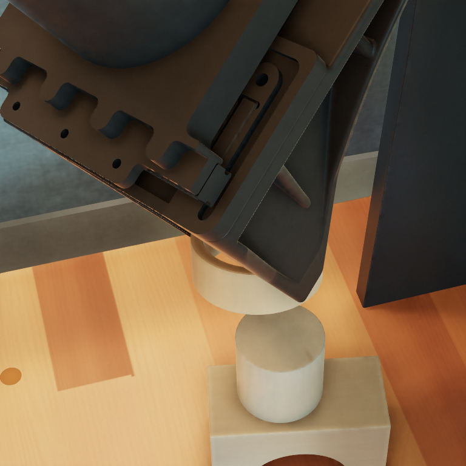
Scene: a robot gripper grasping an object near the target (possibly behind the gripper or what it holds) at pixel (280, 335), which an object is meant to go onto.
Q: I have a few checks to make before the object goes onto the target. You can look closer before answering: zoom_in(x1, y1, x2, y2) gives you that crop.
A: zoom_in(110, 190, 380, 460)
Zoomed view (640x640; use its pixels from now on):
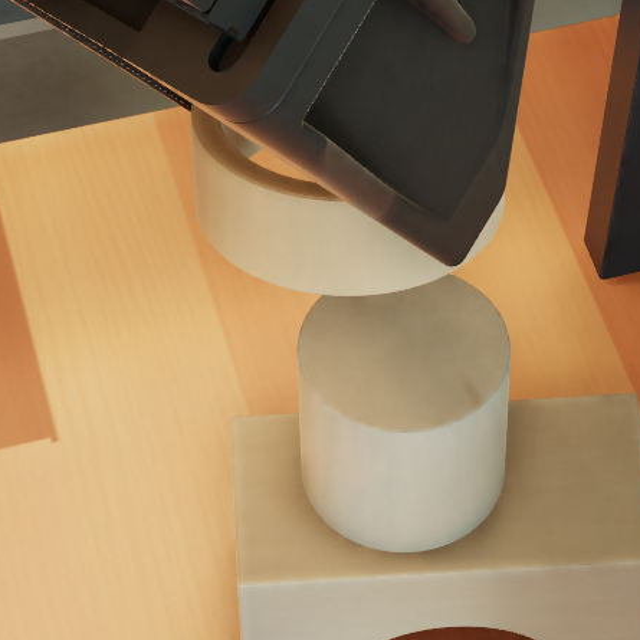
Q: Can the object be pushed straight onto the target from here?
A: No. Tilt the object's tail end 12° closer to the camera, pivoting on its leading end. Move the object 7.0 mm right and 6.3 mm closer to the camera. Then guide it straight on.
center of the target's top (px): [403, 345]
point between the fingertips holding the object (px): [355, 151]
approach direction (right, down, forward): [0.03, 0.68, 0.73]
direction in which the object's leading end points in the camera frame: [0.02, 0.82, 0.57]
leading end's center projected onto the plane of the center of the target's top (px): [351, 309]
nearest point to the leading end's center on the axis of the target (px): [404, 238]
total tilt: 12°
